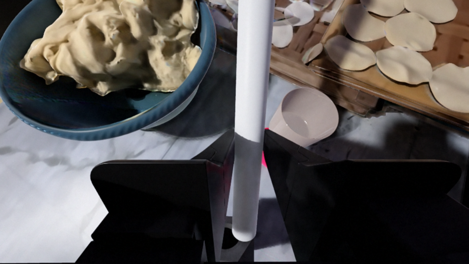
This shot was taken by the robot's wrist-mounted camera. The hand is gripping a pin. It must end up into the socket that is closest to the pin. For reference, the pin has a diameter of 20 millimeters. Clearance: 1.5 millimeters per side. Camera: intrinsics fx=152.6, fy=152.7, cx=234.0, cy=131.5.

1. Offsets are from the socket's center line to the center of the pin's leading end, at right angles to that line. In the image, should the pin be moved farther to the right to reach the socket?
No
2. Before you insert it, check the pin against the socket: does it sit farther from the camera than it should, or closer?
Farther
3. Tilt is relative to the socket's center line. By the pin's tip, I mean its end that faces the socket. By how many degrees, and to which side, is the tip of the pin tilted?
3° to the left
